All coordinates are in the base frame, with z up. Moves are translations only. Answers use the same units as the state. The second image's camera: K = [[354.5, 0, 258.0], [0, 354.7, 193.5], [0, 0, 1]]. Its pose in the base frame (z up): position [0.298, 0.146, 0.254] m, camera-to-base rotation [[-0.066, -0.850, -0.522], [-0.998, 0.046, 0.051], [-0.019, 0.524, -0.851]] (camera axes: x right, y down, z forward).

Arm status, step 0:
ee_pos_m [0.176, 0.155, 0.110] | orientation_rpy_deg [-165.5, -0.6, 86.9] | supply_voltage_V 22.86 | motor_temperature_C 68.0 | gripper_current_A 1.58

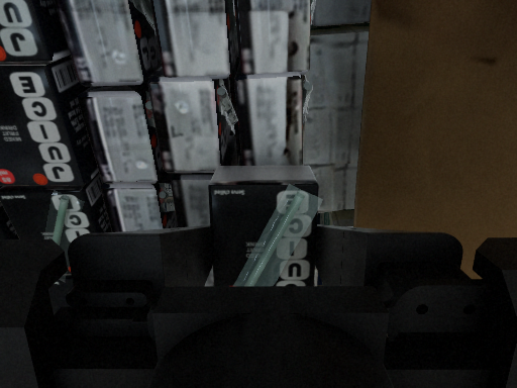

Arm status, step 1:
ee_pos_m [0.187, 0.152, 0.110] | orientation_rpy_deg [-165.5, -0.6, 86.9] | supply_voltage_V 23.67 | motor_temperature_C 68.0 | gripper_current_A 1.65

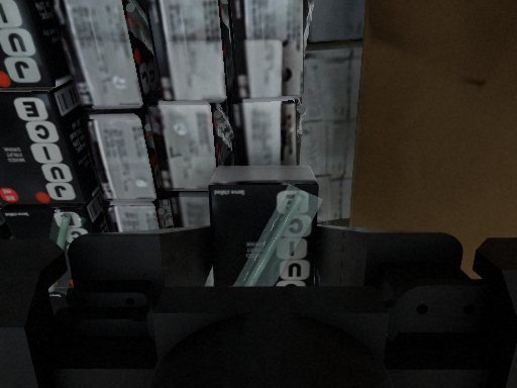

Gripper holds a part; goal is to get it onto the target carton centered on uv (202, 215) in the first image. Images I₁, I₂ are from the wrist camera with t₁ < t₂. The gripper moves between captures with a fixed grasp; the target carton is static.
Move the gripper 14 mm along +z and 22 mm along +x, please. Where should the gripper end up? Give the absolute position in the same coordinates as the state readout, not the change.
[0.209, 0.152, 0.124]
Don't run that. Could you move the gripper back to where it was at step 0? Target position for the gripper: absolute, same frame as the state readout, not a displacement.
[0.176, 0.155, 0.110]
